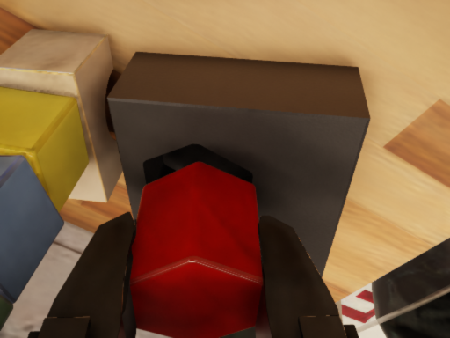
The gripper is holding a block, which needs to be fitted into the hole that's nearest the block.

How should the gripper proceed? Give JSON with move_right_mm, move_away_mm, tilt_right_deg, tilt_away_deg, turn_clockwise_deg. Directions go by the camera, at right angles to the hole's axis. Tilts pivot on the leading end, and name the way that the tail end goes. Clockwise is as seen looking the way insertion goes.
{"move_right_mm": -2.2, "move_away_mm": 1.2, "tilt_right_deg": -9, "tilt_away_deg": 5, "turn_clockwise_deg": 0}

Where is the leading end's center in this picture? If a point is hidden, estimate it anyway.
[200, 207]

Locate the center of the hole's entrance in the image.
[198, 189]

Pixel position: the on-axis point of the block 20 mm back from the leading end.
[200, 252]

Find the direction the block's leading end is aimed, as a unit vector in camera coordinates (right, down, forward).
[-0.05, -0.64, 0.77]

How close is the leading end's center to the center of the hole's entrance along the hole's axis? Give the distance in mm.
9 mm

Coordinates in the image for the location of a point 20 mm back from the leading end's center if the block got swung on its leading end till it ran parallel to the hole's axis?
[189, 253]

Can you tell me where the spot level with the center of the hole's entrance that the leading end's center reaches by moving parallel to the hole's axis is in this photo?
[204, 189]
